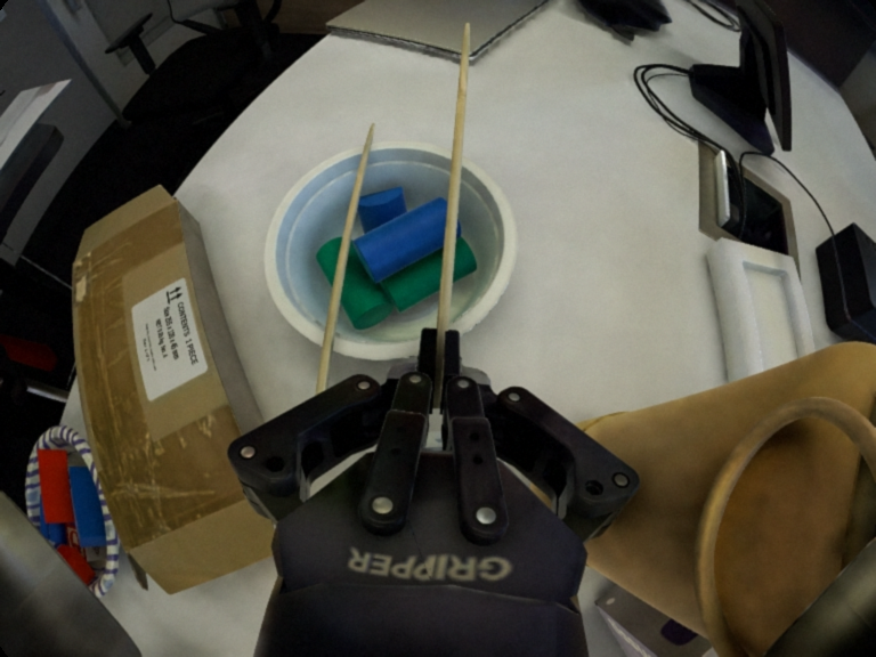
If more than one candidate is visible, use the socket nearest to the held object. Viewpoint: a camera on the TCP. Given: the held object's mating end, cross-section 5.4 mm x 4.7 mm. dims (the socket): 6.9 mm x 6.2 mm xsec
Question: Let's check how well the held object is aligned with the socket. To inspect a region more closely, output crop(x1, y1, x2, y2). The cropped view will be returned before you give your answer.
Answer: crop(360, 360, 500, 500)
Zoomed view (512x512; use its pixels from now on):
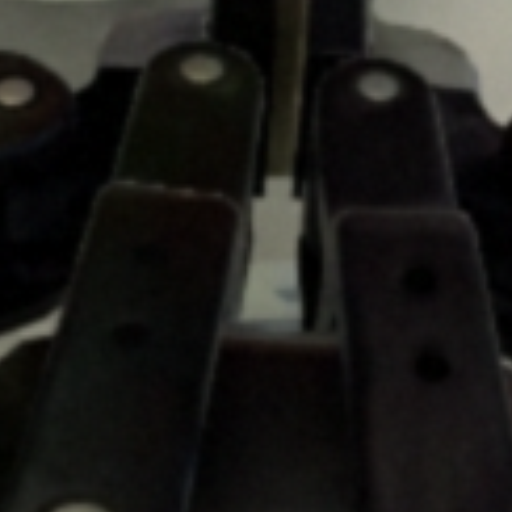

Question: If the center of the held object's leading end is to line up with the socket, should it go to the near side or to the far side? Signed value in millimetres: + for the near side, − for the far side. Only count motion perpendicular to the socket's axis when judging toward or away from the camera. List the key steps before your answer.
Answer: Leading end at x=277, y=173, socket at x=301, y=294
Gap along the axis ≈ 18.4 mm
Pushed straight in, it lands at x=265, y=307
Its miss has a component of 16.4 px to the near side
Scale that way ≈ 2.42 px/mm
Offset = 16.4 / 2.42 = 6.8 mm
Final answer: -6.8
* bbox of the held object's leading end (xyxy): [253, 168, 301, 178]
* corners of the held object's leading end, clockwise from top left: x=253, y=168, x=293, y=170, x=301, y=178, x=260, y=177
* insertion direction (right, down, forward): [-0.09, 1.00, 0.03]
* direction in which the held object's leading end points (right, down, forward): [-0.08, 1.00, 0.01]
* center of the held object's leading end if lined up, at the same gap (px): x=313, y=164
